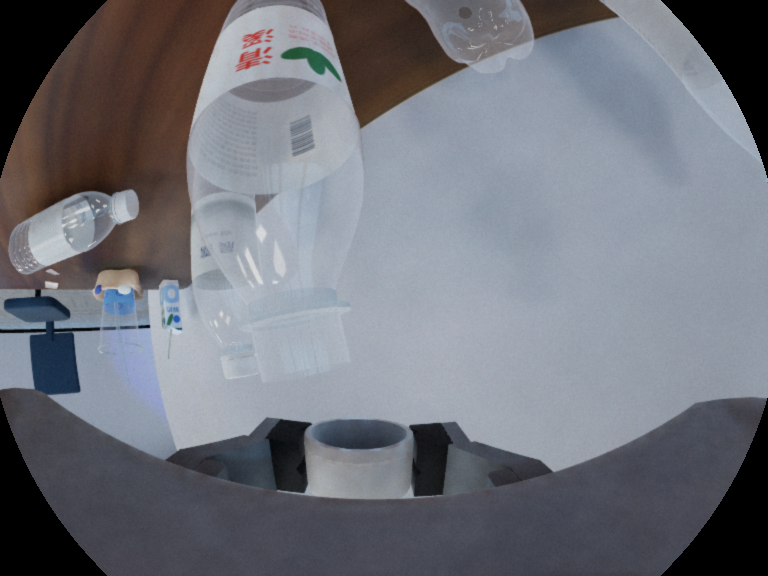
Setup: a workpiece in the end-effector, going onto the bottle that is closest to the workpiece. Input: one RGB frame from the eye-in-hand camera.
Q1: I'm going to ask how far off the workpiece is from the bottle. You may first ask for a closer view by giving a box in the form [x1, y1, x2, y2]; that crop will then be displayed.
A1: [150, 170, 510, 530]
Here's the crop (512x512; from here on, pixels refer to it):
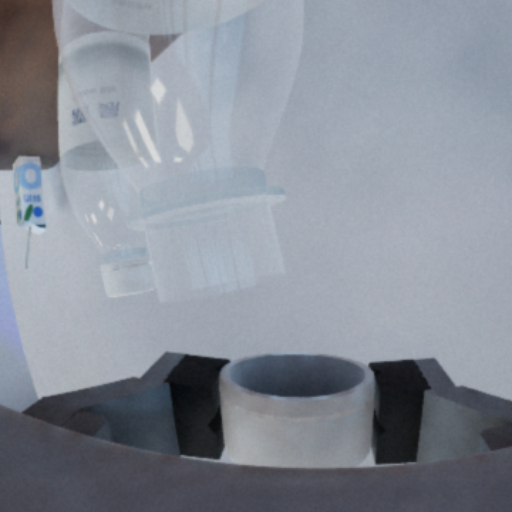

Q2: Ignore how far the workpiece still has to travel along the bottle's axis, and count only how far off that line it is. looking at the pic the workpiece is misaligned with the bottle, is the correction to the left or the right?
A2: to the left

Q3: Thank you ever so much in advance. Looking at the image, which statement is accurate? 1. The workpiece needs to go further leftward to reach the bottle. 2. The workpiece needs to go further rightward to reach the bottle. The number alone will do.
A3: 1

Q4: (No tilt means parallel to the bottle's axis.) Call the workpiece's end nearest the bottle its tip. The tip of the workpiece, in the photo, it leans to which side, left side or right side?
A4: right

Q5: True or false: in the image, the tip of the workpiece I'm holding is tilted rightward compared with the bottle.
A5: True
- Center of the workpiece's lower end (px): (297, 372)
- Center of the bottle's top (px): (207, 216)
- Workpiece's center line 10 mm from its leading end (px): (297, 415)
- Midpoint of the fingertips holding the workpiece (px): (299, 387)
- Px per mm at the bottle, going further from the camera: 0.6
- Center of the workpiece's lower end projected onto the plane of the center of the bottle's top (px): (255, 206)
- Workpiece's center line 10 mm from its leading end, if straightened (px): (309, 414)
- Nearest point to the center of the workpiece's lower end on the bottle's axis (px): (248, 381)
